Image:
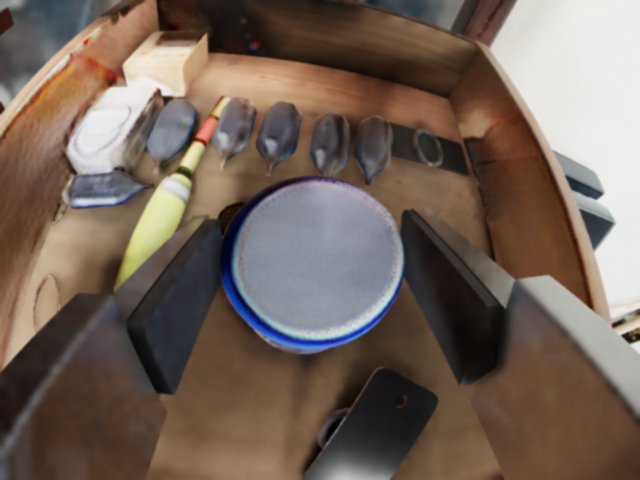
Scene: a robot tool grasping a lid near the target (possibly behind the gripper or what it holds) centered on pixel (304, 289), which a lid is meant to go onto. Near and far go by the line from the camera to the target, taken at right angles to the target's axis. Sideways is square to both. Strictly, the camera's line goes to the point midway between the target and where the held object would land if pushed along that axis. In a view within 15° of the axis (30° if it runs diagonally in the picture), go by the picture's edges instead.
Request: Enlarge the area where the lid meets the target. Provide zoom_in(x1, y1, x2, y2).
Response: zoom_in(180, 60, 510, 390)
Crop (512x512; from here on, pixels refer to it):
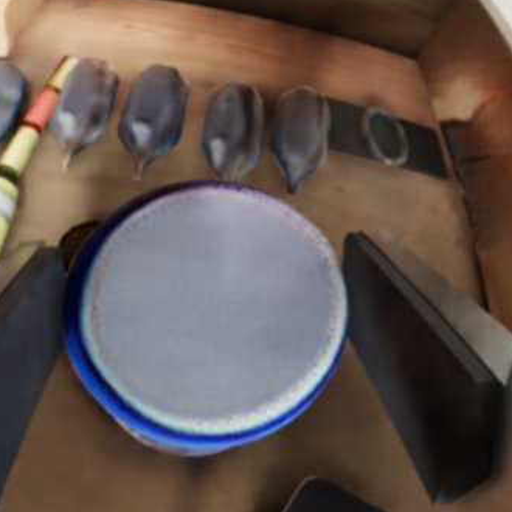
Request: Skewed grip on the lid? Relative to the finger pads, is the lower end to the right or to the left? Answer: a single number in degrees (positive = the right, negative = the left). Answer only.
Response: 0
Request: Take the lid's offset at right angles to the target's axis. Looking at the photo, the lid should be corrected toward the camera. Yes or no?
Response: No
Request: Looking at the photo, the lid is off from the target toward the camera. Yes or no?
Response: Yes
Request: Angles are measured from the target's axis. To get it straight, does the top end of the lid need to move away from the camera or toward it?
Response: Away
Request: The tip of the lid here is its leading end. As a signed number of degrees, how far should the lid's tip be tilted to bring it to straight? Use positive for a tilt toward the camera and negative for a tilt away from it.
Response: +4°
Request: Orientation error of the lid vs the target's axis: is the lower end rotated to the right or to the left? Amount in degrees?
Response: 10° right
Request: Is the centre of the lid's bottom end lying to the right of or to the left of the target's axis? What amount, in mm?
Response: 1 mm left
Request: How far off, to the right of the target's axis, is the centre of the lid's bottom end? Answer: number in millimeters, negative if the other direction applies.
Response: -1
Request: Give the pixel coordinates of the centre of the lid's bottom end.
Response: (205, 309)
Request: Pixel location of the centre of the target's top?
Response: (192, 356)
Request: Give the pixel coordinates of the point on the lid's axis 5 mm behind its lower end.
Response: (204, 296)
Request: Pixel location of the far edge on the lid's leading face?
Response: (248, 204)
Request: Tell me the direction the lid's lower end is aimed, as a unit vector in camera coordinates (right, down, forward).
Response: [-0.01, 0.47, 0.88]
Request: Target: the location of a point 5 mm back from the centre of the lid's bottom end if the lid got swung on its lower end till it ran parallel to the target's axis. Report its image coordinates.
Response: (210, 296)
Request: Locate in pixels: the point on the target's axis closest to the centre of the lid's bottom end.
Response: (219, 295)
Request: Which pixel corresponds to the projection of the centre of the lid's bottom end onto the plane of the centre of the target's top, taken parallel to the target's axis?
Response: (182, 366)
